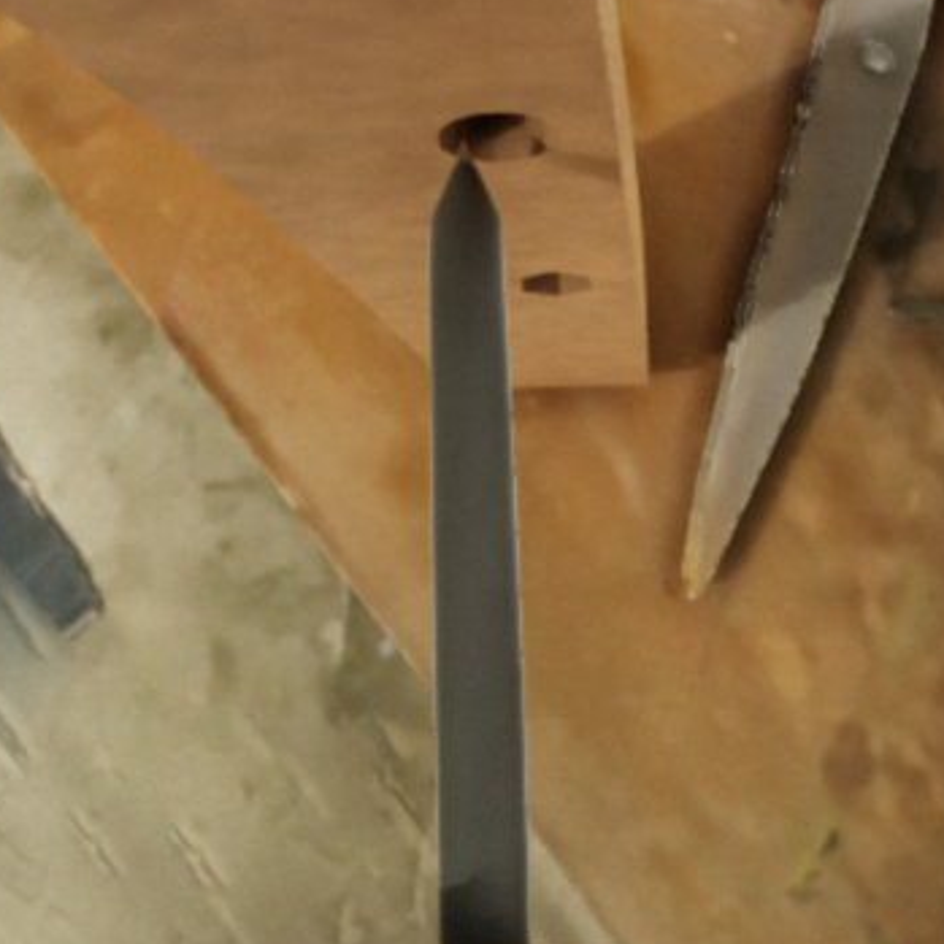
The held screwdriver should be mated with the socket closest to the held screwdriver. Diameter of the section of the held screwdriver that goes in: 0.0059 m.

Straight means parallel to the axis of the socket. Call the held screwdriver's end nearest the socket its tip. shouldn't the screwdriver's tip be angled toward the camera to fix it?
yes

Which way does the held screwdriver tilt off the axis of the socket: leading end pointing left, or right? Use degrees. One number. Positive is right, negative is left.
-1

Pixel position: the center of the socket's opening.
[497, 138]

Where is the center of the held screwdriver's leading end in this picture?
[462, 138]

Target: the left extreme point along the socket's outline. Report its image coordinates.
[436, 139]

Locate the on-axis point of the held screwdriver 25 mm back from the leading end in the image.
[470, 344]

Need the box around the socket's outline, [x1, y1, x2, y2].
[437, 113, 557, 161]

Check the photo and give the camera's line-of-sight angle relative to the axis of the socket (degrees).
63°

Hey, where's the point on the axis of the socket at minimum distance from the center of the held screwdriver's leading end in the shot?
[497, 139]

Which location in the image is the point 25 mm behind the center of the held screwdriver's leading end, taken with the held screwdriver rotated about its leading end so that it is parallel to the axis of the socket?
[468, 390]

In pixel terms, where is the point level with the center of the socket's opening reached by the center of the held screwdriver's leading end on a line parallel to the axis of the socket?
[462, 136]

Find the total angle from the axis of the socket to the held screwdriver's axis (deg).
21°
